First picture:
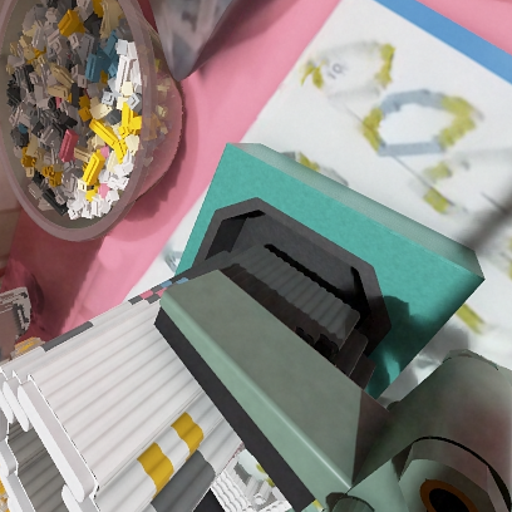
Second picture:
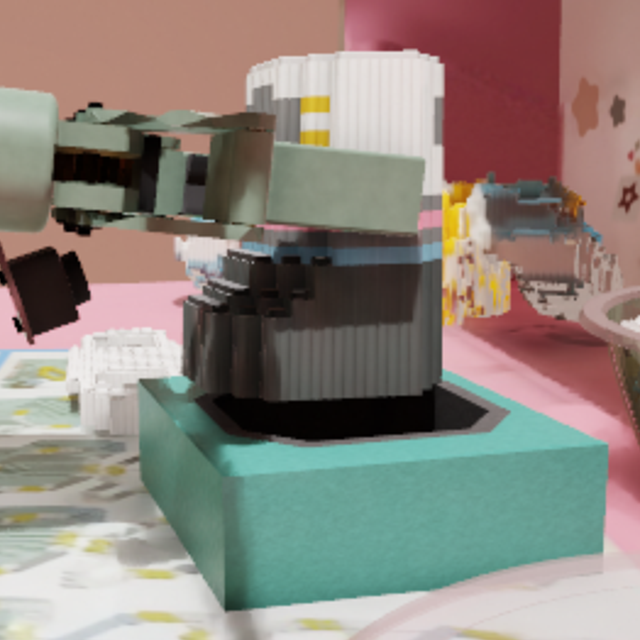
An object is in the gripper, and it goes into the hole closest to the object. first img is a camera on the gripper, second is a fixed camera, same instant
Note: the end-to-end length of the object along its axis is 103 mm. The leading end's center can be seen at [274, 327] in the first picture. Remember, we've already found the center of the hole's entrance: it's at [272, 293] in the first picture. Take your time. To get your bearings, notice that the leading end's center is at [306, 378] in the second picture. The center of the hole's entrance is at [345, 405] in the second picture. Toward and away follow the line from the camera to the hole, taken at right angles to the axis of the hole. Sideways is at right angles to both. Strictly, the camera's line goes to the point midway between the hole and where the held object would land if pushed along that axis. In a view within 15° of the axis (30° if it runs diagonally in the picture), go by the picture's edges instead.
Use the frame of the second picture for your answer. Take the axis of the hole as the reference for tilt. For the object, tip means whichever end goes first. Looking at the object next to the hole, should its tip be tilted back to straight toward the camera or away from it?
Its tip should be tilted back away from the camera.
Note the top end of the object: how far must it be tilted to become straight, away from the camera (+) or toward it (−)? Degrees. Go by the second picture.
-3°
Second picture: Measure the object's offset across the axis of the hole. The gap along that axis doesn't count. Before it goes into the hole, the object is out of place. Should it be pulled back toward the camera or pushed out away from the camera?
Pulled back
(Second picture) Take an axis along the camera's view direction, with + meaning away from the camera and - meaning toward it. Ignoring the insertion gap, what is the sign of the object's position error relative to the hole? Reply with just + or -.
+
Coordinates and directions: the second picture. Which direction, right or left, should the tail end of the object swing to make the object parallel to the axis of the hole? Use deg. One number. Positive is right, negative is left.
-1
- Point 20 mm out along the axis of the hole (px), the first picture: [254, 310]
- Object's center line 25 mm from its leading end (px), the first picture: [246, 355]
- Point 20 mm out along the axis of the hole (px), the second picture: [345, 345]
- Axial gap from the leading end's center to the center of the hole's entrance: 7.4 mm
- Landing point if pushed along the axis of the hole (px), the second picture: [306, 399]
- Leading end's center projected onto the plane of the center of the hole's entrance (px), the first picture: [280, 320]
